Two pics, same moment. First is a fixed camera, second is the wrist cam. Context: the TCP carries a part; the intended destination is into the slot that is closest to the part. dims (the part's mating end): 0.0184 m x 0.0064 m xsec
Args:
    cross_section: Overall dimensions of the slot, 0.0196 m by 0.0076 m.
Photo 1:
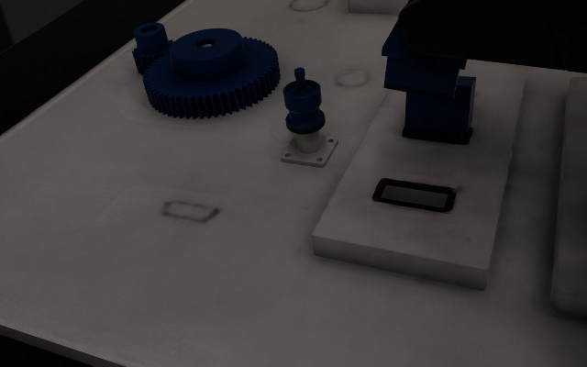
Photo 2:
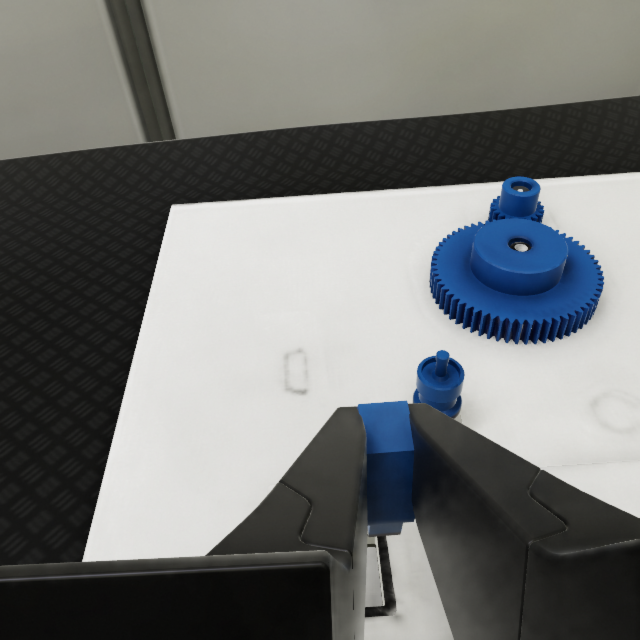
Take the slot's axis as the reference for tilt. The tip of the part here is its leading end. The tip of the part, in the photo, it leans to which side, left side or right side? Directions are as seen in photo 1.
left

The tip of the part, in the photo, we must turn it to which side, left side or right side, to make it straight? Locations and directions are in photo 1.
right

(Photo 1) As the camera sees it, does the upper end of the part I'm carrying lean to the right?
Yes

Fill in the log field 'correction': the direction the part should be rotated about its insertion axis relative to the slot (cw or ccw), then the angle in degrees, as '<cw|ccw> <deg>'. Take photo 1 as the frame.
cw 2

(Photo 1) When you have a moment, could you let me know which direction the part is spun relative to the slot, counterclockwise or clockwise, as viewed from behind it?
Counterclockwise

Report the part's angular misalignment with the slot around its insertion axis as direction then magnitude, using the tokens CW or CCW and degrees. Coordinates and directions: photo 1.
CCW 2

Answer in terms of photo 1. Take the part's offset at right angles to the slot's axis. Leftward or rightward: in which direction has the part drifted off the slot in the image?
Rightward

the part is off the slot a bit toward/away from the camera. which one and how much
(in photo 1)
away, 2.5 mm

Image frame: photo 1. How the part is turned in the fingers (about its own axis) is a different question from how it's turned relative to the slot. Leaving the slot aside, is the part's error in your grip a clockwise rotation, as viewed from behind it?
No

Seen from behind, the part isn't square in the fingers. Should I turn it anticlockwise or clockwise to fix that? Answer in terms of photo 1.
clockwise
